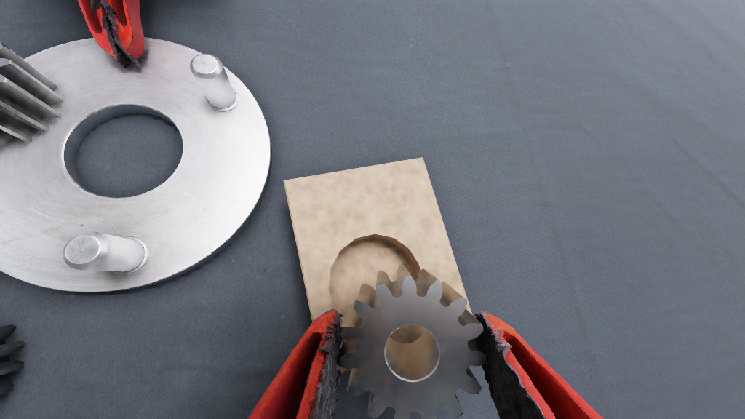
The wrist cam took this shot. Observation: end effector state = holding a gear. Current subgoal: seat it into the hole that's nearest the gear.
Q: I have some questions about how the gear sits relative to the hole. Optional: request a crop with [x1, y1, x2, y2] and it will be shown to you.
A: [260, 159, 520, 419]
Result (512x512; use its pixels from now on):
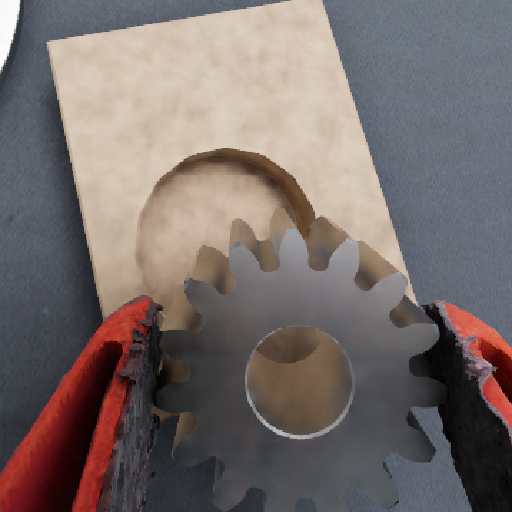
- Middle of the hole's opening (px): [230, 242]
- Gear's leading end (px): [284, 321]
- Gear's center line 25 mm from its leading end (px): [299, 380]
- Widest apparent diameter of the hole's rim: 197 px
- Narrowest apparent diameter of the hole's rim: 183 px
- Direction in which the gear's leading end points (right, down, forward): [0.03, 0.08, 1.00]
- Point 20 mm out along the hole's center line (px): [253, 243]
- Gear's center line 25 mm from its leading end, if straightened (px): [339, 347]
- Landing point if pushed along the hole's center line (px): [256, 308]

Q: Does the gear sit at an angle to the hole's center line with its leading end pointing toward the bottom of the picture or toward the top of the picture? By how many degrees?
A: Up, 10°

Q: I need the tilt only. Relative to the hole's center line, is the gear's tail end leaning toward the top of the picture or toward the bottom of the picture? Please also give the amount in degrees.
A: Down, 10°

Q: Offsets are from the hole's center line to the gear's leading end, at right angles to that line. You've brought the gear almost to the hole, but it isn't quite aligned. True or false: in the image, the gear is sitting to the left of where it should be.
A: False

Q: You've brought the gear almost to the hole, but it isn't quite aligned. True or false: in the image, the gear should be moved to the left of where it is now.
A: True

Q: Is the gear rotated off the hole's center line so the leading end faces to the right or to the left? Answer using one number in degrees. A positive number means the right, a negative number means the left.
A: 14

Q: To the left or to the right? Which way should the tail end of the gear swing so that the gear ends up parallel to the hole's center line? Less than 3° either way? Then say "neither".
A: Right

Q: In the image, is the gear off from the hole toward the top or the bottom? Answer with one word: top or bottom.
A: bottom

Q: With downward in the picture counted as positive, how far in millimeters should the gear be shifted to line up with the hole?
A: -14 mm
